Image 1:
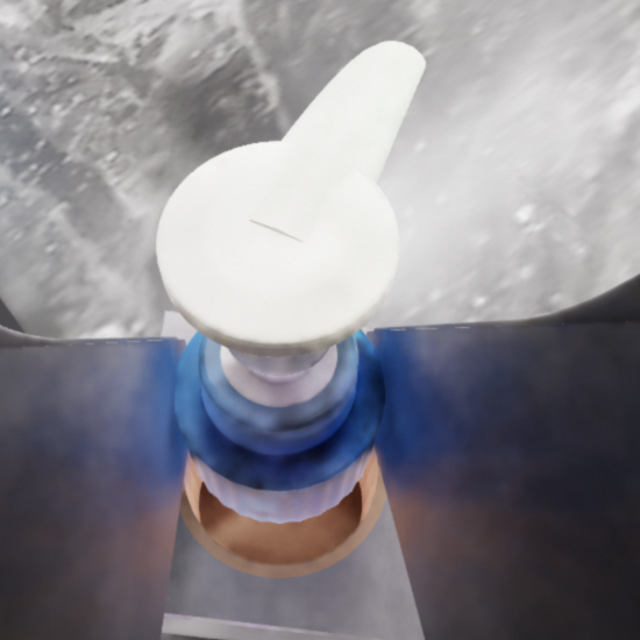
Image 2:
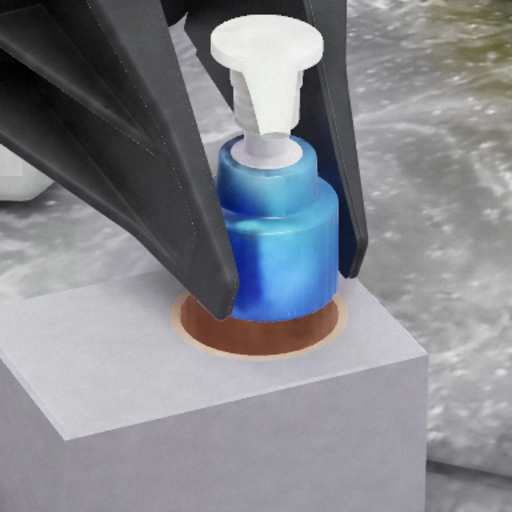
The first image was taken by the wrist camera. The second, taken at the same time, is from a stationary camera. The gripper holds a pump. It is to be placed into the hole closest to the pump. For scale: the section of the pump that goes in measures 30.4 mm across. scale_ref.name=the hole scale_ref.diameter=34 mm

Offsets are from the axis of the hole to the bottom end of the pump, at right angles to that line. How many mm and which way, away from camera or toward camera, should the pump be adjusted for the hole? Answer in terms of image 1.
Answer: 3 mm toward the camera.
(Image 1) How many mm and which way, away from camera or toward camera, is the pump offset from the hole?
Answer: 3 mm away from the camera.
